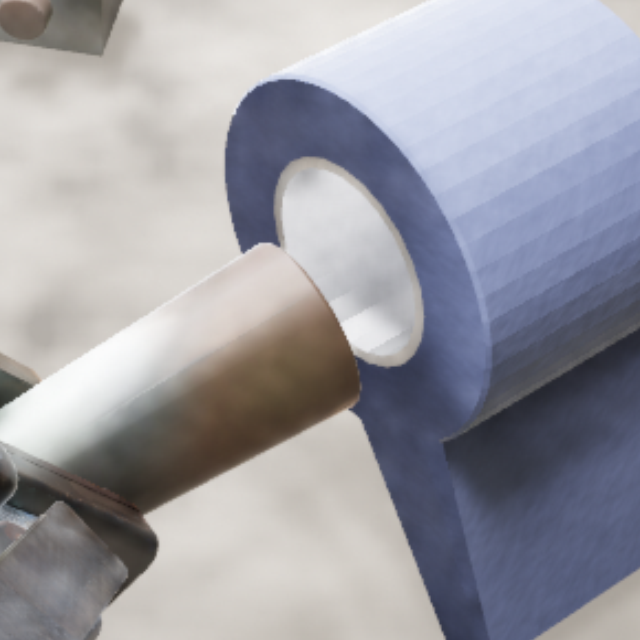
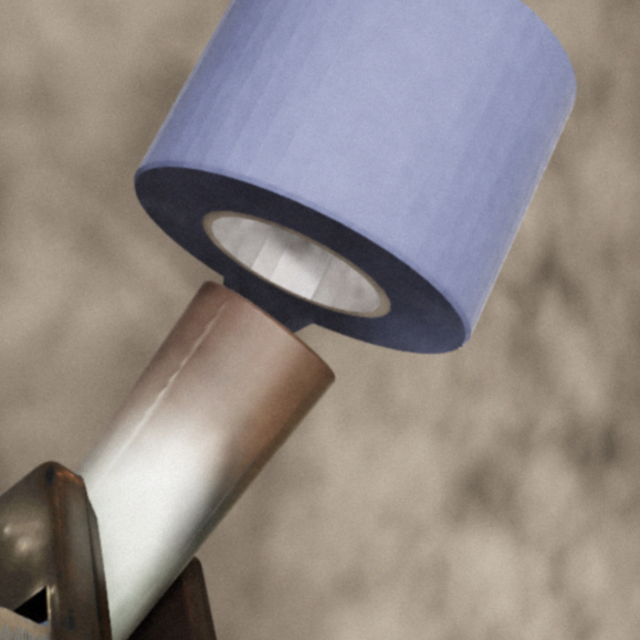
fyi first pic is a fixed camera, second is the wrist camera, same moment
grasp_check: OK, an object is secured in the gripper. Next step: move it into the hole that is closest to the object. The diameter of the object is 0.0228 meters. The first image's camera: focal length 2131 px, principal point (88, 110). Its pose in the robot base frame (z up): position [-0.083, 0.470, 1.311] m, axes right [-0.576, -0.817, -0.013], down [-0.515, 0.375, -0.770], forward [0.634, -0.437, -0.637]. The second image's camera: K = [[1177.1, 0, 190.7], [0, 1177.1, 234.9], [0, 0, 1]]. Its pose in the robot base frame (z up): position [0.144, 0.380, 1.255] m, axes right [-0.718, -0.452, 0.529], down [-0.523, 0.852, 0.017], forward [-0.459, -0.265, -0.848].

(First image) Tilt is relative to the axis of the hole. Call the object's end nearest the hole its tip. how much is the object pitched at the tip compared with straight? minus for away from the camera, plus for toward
+12°
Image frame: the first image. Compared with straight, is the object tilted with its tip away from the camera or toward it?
It's tilted with its tip toward the camera.
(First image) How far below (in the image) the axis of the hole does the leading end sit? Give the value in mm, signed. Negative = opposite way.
4.4
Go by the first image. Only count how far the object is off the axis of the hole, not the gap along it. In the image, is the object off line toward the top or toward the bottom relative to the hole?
Toward the bottom
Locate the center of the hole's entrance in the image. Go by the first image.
(346, 262)
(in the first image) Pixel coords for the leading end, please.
(309, 322)
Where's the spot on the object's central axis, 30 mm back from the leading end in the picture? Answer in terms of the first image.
(102, 443)
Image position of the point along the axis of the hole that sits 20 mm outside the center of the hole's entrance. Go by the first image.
(219, 329)
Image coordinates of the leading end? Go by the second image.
(270, 328)
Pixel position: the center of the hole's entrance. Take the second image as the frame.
(294, 266)
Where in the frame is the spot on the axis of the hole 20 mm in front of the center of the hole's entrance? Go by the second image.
(229, 395)
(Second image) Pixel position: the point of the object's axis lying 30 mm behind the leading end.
(138, 505)
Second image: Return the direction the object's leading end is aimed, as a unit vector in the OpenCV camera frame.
[0.60, -0.78, 0.15]
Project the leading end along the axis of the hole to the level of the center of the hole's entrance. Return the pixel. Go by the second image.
(296, 276)
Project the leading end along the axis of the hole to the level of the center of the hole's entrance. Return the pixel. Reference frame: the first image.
(361, 294)
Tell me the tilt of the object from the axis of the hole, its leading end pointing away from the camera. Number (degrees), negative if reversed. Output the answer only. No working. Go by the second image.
-6
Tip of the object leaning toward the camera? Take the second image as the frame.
Yes
